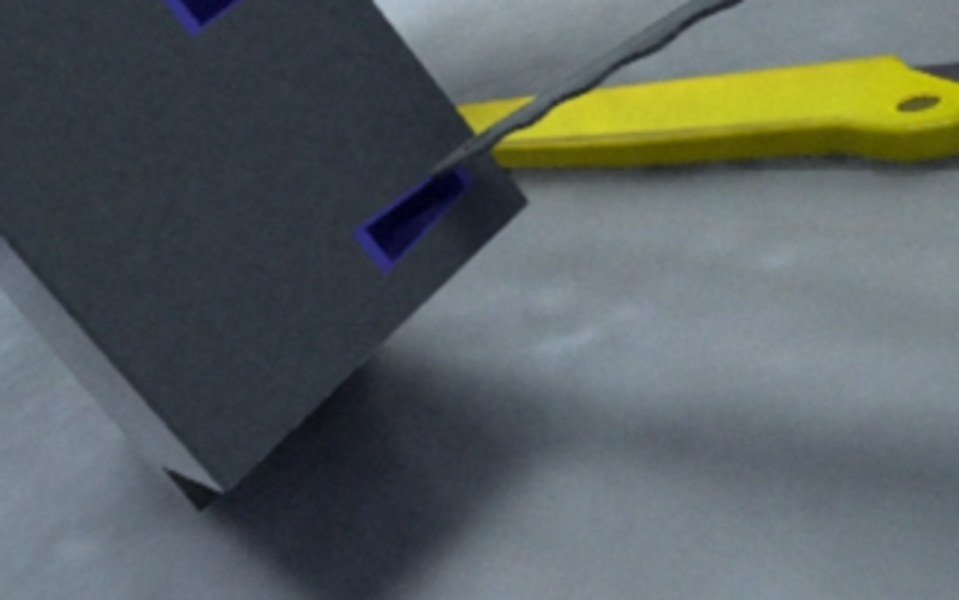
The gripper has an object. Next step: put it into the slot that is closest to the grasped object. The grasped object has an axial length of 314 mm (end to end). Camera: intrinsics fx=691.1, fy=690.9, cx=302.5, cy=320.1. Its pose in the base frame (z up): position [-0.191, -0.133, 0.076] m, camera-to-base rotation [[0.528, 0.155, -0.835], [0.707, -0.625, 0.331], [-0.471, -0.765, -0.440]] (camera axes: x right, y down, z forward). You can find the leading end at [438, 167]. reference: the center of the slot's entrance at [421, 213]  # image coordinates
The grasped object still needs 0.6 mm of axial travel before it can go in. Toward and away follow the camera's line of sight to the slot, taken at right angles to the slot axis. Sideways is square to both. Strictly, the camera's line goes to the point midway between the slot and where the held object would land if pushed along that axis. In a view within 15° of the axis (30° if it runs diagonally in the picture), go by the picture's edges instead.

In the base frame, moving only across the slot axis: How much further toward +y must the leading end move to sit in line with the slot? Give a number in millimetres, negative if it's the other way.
-5.4

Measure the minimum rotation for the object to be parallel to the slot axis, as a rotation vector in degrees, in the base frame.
[4, -4, -10]

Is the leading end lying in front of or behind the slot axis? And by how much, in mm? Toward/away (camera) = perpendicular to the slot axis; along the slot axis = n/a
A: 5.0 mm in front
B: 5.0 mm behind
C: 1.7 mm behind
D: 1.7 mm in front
B

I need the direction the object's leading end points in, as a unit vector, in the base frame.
[-0.93, -0.19, -0.31]

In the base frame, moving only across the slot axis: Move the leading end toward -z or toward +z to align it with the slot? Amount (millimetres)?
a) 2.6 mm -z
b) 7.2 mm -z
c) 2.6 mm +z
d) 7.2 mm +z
a

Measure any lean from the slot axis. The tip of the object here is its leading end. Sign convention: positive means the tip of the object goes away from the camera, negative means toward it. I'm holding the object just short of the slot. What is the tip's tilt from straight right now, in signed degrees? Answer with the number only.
-12

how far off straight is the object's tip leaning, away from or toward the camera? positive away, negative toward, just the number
-12°

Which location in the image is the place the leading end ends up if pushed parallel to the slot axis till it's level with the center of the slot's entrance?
[435, 169]

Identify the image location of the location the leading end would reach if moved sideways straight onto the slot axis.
[424, 211]

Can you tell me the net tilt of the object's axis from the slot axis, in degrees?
12°
